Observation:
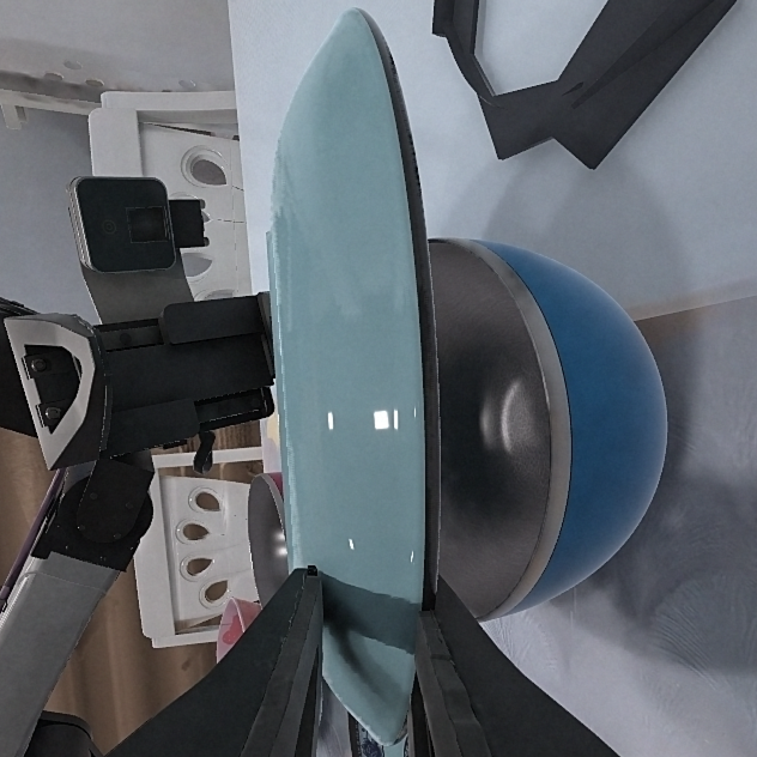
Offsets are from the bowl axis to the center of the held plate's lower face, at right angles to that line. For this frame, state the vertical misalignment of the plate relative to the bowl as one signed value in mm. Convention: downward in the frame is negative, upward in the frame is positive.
+11.4 mm
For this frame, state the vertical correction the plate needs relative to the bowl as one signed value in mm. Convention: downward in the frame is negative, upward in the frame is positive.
-11.4 mm
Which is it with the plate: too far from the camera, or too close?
Too close to the camera, 6.4 mm.
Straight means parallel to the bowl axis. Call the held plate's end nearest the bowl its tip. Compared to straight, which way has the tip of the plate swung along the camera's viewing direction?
Toward the camera
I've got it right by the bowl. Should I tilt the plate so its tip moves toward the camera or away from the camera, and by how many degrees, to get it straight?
Tip away from the camera, 16°
